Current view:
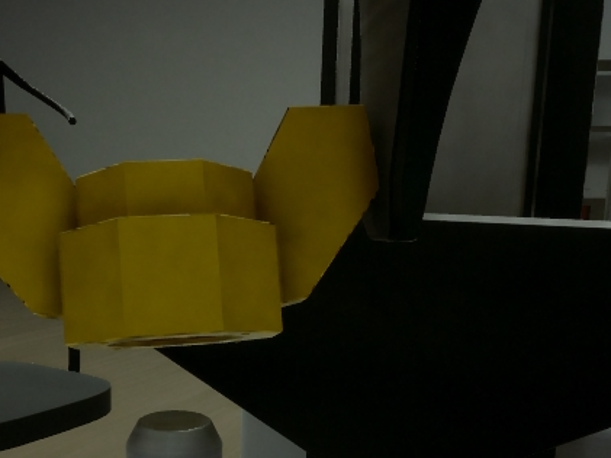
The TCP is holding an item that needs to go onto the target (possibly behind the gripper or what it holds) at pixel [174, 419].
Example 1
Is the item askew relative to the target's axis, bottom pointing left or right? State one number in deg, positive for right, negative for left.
4
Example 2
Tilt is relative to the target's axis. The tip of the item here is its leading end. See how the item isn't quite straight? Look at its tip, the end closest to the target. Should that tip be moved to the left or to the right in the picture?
Left
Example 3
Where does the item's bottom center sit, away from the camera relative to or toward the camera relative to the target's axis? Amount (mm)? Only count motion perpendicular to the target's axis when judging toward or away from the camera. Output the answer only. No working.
Away, 2.9 mm
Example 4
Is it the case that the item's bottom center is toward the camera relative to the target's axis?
No
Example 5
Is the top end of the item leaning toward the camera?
No
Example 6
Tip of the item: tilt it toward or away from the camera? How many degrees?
Away, 14°
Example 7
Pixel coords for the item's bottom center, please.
[176, 343]
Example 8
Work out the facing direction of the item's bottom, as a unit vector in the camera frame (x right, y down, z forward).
[0.07, 1.00, -0.04]
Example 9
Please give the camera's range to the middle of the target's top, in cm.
13.0 cm
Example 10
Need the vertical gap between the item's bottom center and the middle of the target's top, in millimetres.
12.4 mm
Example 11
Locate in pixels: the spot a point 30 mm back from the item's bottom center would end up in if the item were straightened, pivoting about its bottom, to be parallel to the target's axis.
[177, 158]
